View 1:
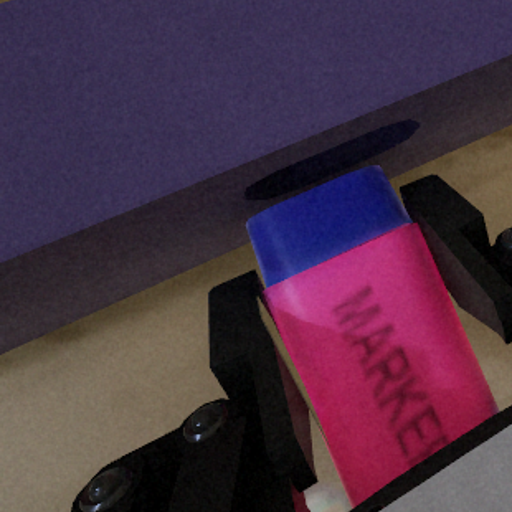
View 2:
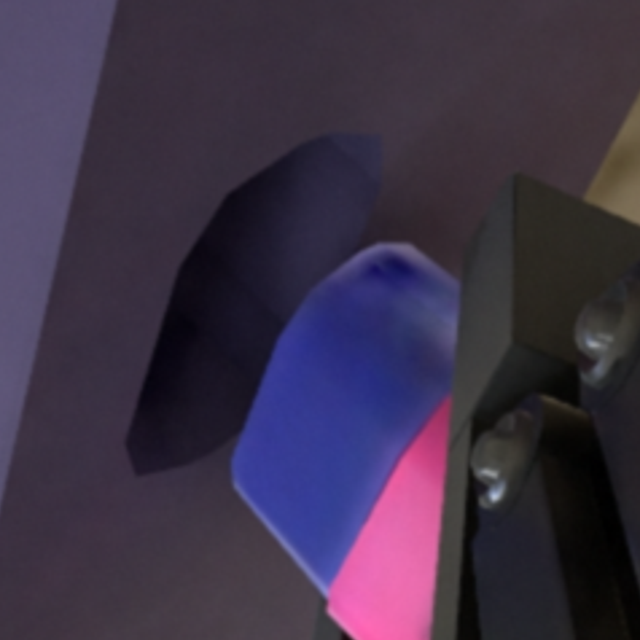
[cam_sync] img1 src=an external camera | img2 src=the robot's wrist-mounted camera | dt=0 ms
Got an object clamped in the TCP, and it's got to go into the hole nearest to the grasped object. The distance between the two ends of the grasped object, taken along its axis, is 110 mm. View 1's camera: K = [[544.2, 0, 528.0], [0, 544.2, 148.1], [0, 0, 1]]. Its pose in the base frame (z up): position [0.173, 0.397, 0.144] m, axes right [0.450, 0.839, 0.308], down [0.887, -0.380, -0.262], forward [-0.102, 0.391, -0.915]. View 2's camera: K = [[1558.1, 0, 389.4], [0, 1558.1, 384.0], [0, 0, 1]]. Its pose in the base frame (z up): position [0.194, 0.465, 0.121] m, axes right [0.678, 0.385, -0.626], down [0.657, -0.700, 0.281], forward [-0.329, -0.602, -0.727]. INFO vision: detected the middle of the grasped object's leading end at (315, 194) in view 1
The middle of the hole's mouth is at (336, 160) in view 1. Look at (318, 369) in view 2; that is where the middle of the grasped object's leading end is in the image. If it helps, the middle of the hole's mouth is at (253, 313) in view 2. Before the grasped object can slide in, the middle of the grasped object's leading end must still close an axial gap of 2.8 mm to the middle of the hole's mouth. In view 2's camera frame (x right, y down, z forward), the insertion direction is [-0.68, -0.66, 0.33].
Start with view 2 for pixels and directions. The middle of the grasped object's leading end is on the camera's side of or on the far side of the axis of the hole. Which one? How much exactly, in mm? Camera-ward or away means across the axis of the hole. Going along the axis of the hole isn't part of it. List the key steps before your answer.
View 2: leading end at (318, 369), hole at (253, 313)
View 1: leading end at (315, 194), hole at (336, 160)
Let g be the gap along the axis, d the offset away from view 2's camera, and s the offset downward in view 2
s ≈ -0.4 mm
In view 2 it looks 5.8 mm out along the axis: 0.91 g + 0.42 d = 5.8
In view 1 it looks -5.3 mm across the axis (right is positive): -0.72 d - 0.69 s = -5.3
Solving: g = 2.8 mm, d = 7.7 mm
=> Far side, 7.7 mm

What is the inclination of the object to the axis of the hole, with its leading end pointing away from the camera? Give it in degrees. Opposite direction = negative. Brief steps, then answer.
If it were straight, the object would be seen about 68° from end-on
It's seen about 69° from end-on
Its rear end leans 69 - 68 = 1° away from the camera, so its leading end points towards the camera
=> -1
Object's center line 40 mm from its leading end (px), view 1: (417, 417)
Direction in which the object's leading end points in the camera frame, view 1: [-0.45, -0.89, 0.10]
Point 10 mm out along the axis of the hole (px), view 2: (358, 417)
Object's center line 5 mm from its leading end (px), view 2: (368, 417)
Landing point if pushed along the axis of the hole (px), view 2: (291, 343)
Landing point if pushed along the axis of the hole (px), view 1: (309, 180)
